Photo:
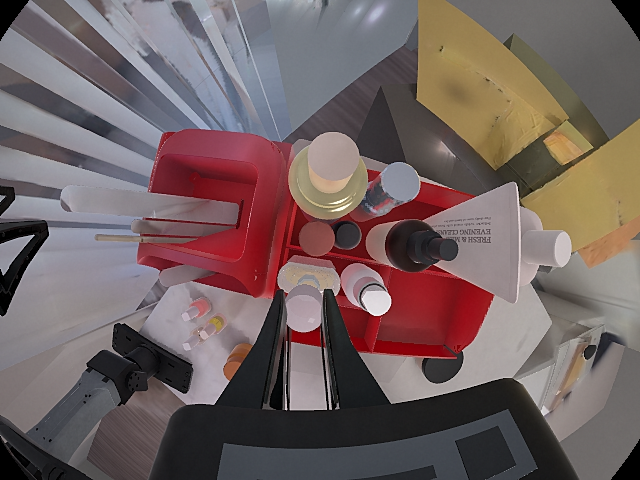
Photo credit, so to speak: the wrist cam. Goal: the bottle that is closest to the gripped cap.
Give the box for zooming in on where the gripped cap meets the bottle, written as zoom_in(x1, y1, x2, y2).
zoom_in(270, 250, 370, 350)
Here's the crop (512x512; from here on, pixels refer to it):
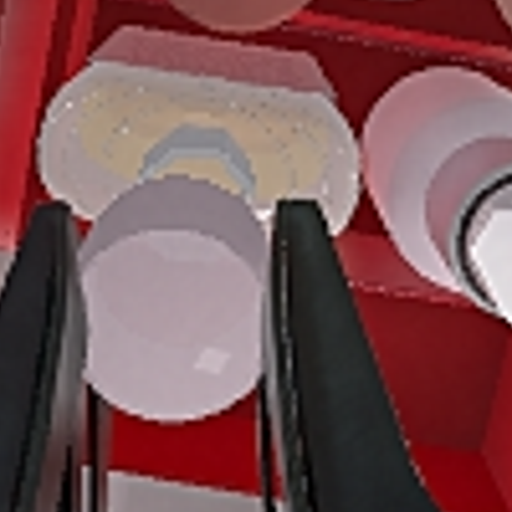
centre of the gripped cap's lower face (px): (177, 269)
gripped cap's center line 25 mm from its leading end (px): (168, 332)
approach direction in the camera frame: [-0.02, -0.02, 1.00]
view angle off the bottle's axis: 12.3°
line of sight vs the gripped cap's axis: 13.8°
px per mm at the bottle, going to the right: 7.5
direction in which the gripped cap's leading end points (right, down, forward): [-0.02, 0.00, 1.00]
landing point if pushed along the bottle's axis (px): (187, 208)
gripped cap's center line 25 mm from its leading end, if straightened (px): (167, 338)

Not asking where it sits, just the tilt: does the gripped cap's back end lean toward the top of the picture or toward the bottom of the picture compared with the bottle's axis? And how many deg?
up, 1.3°

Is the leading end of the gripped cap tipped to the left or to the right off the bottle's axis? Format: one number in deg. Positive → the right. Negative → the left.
-0.2
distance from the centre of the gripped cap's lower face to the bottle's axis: 1.0 mm
